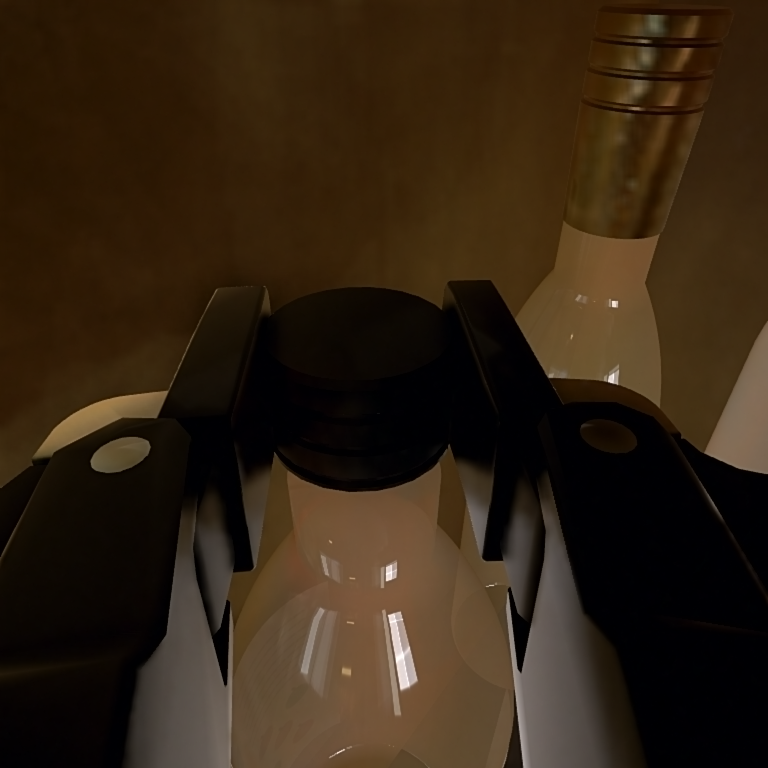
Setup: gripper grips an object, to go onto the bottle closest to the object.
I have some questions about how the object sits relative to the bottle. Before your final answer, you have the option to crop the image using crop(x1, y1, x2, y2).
crop(130, 270, 500, 640)
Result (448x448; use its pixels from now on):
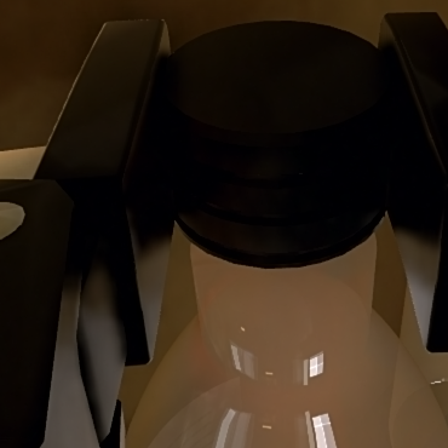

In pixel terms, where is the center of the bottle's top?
[283, 241]

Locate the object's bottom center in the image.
[280, 191]

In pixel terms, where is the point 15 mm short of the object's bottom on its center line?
[277, 96]

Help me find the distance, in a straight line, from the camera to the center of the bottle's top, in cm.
9.4 cm

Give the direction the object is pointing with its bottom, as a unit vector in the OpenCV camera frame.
[0.00, 0.82, 0.57]

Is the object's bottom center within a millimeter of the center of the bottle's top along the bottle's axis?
No

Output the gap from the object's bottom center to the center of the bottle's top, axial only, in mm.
4.9 mm

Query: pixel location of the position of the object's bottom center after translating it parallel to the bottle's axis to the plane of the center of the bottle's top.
[280, 217]

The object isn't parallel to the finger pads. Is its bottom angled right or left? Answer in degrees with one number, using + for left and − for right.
0

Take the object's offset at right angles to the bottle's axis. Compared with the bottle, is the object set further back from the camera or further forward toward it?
Further back

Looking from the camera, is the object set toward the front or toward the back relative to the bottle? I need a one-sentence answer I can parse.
It is set toward the back.
